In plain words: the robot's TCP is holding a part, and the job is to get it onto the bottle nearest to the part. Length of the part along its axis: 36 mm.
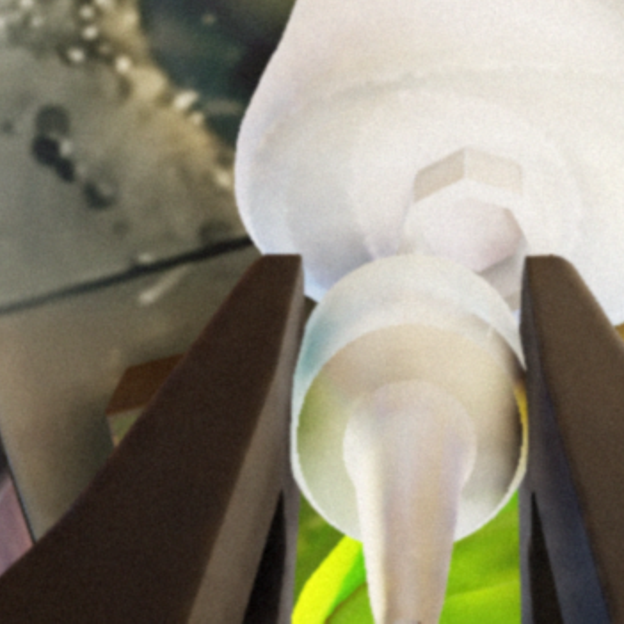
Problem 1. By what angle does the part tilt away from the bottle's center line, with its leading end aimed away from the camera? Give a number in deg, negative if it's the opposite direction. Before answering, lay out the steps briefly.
If it were straight, the part would be seen about 26° from end-on
It's seen about 20° from end-on
Its back end leans 26 - 20 = 6° nearer to the camera, so its leading end points further from the camera
Answer: +6
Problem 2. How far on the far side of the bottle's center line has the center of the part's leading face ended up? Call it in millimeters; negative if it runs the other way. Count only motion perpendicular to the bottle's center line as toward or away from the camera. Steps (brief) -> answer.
Leading end at [411, 369], bottle at [472, 253]
Gap along the axis ≈ 13.7 mm
Pushed straight on, it lands at [418, 289]
Its miss has a component of 38.1 px further from the camera
Scale that way ≈ 12.11 px/mm
Offset = 38.1 / 12.11 = 3.1 mm
Answer: +3.1
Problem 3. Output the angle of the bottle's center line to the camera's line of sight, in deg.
22°
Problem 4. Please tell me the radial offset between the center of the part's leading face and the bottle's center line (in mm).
5.2 mm
